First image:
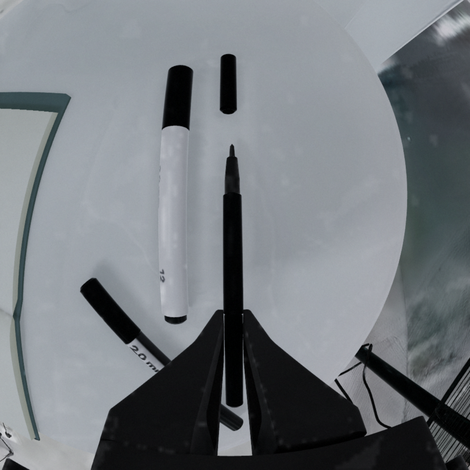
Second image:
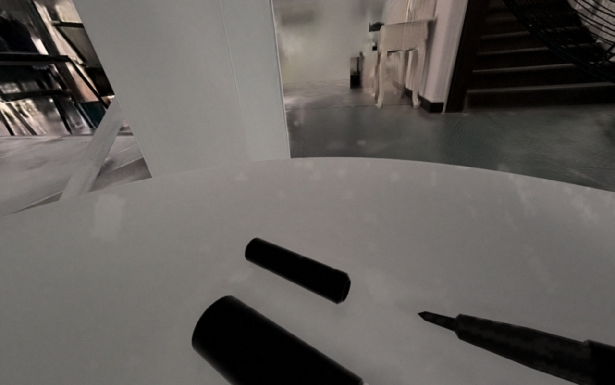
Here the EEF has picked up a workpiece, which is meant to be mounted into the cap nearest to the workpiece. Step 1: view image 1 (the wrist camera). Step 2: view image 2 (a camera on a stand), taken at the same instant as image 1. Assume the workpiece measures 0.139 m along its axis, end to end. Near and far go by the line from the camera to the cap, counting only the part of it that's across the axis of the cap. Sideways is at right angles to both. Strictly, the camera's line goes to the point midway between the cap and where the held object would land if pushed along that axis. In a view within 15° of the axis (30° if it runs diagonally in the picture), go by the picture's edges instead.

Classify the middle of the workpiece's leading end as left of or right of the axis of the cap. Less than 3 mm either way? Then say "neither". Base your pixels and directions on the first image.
neither
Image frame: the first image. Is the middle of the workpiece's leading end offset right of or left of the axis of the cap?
Right
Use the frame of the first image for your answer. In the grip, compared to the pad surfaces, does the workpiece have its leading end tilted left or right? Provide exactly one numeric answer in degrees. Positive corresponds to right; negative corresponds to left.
0
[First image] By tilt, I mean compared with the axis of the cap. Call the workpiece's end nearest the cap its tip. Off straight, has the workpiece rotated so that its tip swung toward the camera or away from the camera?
Away from the camera
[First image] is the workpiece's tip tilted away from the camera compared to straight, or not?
yes
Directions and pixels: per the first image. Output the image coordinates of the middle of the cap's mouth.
[228, 111]
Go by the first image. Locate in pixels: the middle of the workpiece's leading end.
[232, 143]
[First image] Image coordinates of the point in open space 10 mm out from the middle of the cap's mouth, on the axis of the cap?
[228, 126]
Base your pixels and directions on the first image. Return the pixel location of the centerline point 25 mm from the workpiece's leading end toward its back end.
[232, 183]
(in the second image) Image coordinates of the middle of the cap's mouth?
[346, 290]
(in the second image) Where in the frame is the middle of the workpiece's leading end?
[417, 313]
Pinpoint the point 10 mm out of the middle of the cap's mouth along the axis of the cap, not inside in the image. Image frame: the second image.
[377, 303]
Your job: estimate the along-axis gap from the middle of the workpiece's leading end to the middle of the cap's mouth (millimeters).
21
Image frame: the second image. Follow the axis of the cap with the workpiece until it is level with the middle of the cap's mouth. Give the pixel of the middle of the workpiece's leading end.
[348, 284]
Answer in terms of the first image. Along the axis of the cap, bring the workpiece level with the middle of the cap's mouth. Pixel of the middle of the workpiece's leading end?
[231, 111]
